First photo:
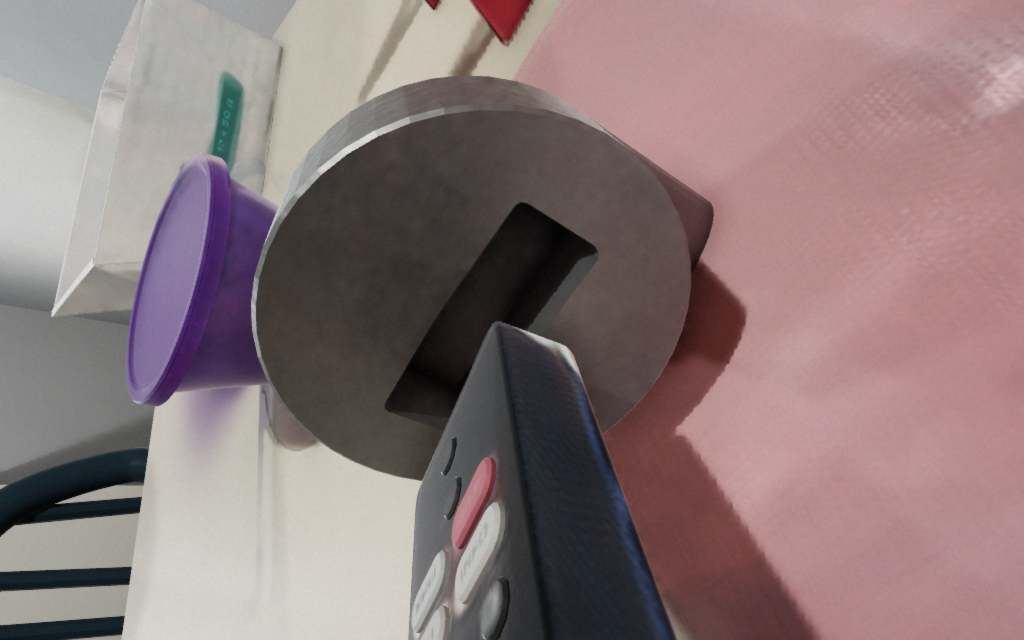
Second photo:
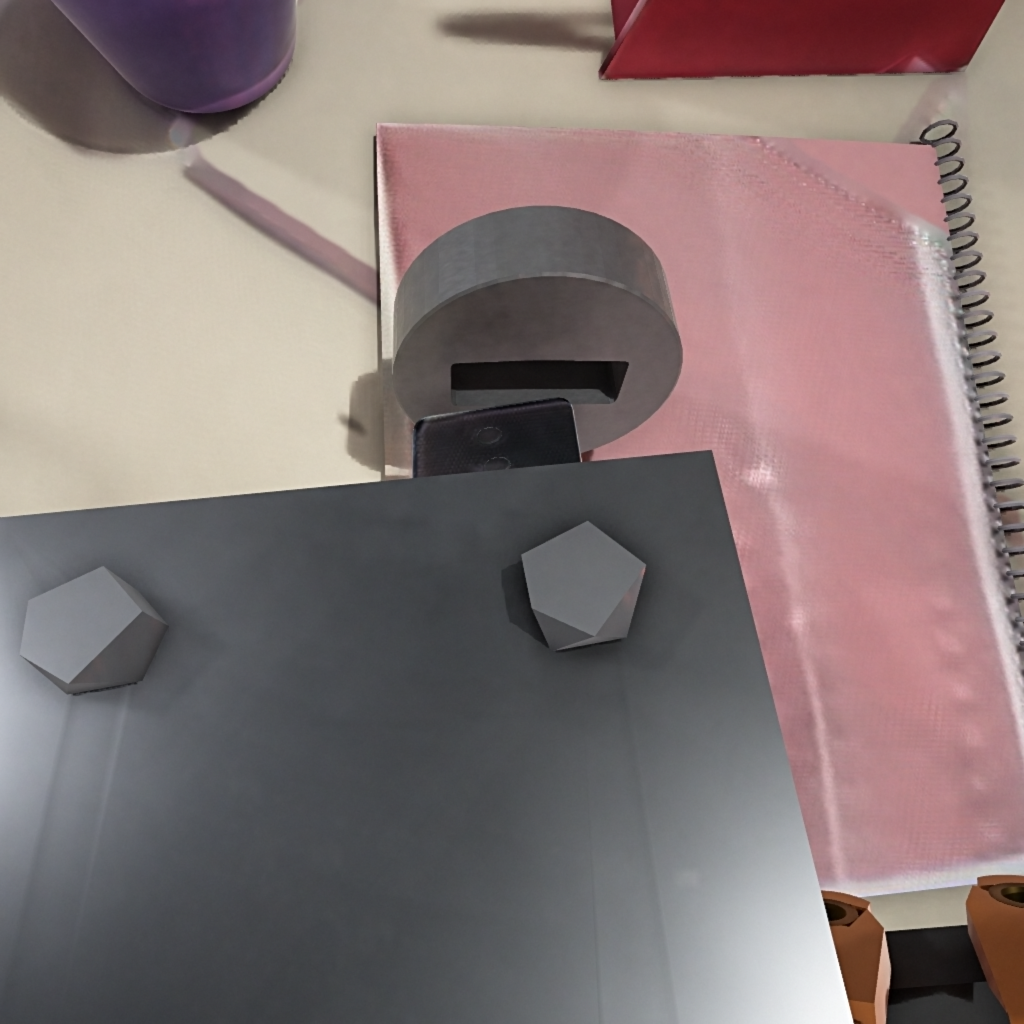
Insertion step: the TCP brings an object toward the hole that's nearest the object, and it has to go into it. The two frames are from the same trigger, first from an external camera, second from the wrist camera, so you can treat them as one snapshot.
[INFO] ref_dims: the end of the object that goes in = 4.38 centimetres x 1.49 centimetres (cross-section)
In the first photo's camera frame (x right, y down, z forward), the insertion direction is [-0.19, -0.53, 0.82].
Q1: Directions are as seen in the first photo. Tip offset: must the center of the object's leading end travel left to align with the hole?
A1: No
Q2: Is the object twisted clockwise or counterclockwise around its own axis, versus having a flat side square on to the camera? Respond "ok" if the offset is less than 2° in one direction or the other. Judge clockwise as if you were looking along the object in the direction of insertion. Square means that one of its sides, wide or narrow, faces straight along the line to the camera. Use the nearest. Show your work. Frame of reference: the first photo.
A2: Across its leading end, its midline runs from [450, 410] to [523, 428]
Square to the camera, that would run from [448, 424] to [525, 415]
So it's rolled about 25° clockwise
Answer: Clockwise
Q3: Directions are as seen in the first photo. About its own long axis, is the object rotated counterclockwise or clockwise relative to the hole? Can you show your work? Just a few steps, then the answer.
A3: Across its leading end, its midline runs from [450, 410] to [523, 428]
Matched to the hole, that would run from [454, 405] to [519, 434]
So it's rolled about 11° counterclockwise
Answer: Counterclockwise
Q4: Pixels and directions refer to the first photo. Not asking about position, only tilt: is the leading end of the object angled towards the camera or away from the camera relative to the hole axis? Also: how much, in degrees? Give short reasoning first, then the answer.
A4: Leading end at [487, 420]
30 mm back along its center line: [501, 559]
If it were straight, that would be at [521, 564]
The difference has a component of 9.6 px towards the camera
At about 4.28 px/mm, that's 9.6 / 4.28 = 2.2 mm
Its tail end leans asin(2.2 / 30) = 4° that way, so its leading end points away from the camera
Answer: 4° away
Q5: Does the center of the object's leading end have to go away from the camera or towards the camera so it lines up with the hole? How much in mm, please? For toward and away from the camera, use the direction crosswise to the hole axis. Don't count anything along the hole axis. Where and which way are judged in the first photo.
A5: 13.3 mm towards
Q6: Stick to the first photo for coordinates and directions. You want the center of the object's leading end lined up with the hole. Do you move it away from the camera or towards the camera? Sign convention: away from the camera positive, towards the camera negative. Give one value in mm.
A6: -13.3
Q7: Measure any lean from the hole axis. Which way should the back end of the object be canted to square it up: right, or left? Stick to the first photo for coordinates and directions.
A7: It should be canted right.
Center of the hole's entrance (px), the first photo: [486, 332]
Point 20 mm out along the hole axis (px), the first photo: [507, 403]
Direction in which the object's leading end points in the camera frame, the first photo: [-0.10, -0.49, 0.87]
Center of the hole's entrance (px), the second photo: [537, 383]
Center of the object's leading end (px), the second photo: [494, 422]
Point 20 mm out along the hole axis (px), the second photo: [544, 443]
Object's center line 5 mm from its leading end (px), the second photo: [495, 436]
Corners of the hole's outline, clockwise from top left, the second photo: [450, 361], [630, 359], [617, 403], [451, 406]
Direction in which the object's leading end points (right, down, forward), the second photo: [-0.07, -0.81, 0.58]
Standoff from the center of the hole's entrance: 8.3 mm
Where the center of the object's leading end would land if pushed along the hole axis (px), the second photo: [492, 398]
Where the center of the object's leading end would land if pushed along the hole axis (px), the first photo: [480, 391]
